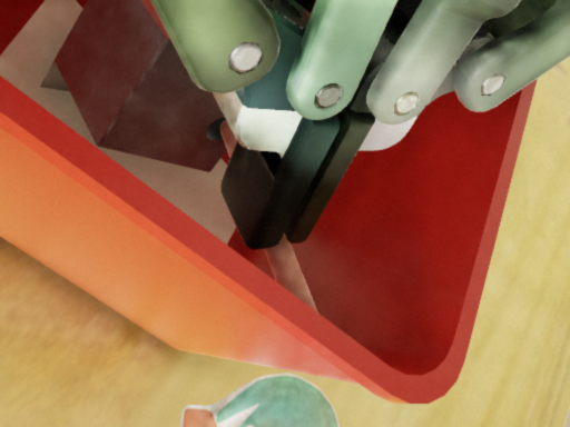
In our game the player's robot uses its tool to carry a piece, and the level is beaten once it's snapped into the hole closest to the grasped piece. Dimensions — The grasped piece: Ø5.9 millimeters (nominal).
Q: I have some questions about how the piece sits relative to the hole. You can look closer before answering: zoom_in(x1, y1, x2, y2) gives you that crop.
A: zoom_in(160, 60, 280, 180)
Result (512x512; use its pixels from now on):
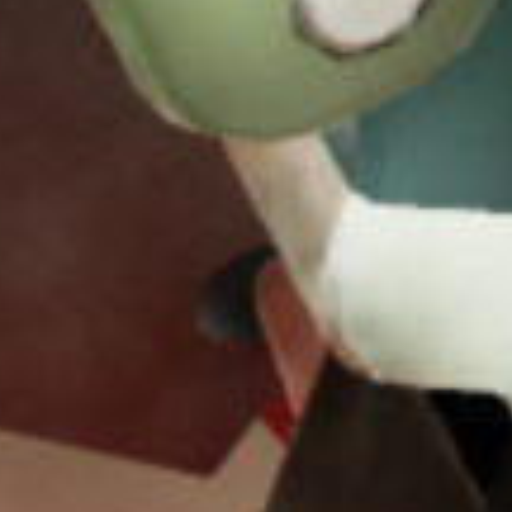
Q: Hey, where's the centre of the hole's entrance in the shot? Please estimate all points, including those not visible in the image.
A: (254, 295)
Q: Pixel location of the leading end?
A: (294, 267)
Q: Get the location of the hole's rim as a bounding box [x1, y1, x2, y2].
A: [196, 246, 311, 343]
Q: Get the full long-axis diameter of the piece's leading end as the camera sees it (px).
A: 96 px
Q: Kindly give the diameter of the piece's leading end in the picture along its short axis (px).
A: 62 px
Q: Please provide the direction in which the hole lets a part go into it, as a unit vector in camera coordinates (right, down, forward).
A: [-0.49, -0.71, 0.51]
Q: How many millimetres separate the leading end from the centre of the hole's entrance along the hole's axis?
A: 2.2 mm
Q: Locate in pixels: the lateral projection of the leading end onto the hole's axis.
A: (270, 318)
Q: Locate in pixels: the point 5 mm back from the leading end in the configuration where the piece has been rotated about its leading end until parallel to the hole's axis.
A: (330, 319)
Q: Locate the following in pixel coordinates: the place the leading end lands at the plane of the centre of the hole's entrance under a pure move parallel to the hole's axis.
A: (277, 244)
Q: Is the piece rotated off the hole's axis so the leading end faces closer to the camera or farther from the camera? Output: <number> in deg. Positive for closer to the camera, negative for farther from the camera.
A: 0.6
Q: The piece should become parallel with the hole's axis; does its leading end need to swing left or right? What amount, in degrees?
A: Left, 10.8°
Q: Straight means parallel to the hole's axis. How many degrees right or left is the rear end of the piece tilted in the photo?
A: 10.8° left.
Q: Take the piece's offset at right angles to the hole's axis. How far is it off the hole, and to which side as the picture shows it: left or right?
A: 3.0 mm to the right
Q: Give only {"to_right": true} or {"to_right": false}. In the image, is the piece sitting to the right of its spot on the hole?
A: {"to_right": true}
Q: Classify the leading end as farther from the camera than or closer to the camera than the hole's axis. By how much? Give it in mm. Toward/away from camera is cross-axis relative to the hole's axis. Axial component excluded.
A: Closer, 2.7 mm
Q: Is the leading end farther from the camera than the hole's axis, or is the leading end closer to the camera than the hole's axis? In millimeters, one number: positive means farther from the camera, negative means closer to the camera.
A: -2.7
